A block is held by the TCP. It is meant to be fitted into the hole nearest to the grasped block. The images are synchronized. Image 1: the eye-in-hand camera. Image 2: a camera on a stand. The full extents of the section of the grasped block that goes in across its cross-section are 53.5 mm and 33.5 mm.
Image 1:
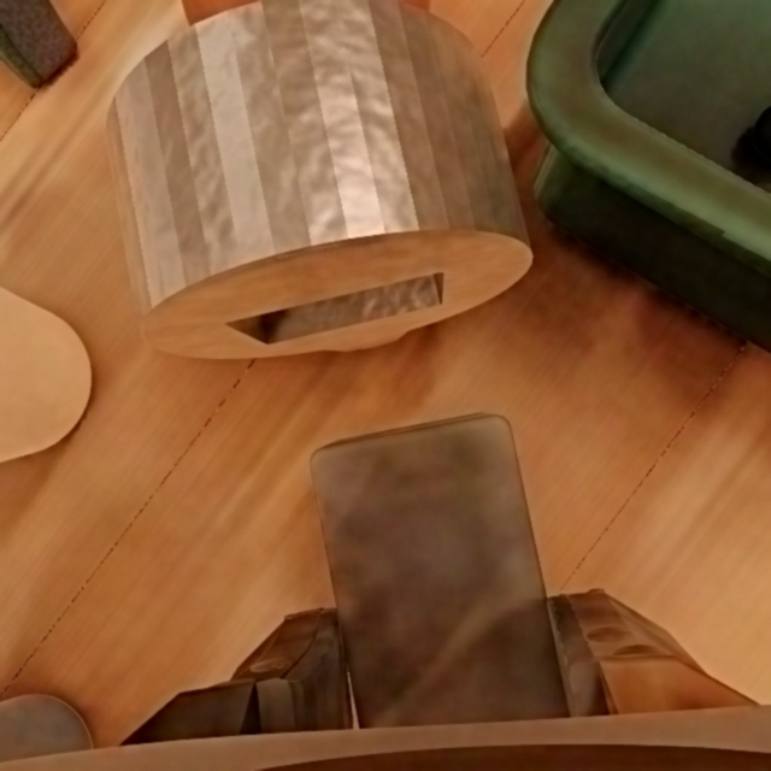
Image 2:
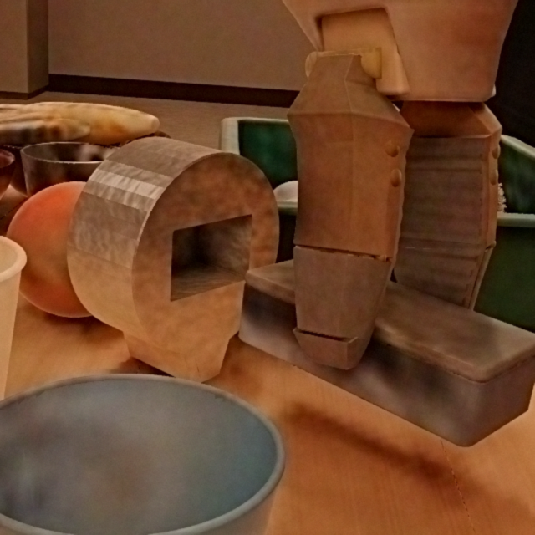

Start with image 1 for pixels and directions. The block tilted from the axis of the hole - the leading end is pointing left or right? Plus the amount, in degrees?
Right, 1 deg
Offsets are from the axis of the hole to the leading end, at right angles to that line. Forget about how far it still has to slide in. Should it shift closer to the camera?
Yes
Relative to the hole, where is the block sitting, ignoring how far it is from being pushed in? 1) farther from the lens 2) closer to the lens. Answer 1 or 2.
1
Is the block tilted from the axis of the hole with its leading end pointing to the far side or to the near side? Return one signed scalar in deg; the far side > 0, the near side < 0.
-3
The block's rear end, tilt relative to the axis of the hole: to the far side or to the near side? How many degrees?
Far side, 3 deg
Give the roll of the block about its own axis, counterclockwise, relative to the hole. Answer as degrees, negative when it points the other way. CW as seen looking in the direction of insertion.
-1
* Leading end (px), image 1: [407, 428]
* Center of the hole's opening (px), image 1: [343, 313]
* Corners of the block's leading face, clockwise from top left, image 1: [309, 450], [330, 440], [488, 410], [504, 412]
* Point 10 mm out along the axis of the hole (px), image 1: [351, 348]
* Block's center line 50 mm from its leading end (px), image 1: [441, 601]
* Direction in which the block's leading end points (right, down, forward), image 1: [-0.19, -0.98, 0.04]
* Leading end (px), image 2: [276, 293]
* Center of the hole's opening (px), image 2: [212, 256]
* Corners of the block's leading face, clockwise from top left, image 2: [243, 269], [315, 252], [306, 314], [236, 337]
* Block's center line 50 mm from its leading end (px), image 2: [360, 329]
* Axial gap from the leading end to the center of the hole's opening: 34.3 mm
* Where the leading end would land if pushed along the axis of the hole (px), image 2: [225, 275]
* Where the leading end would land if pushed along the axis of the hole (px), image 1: [382, 313]
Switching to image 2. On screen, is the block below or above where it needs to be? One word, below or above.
below
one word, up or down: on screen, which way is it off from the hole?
down
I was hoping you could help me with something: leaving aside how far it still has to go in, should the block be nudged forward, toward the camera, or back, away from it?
forward
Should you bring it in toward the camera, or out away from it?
In toward the camera
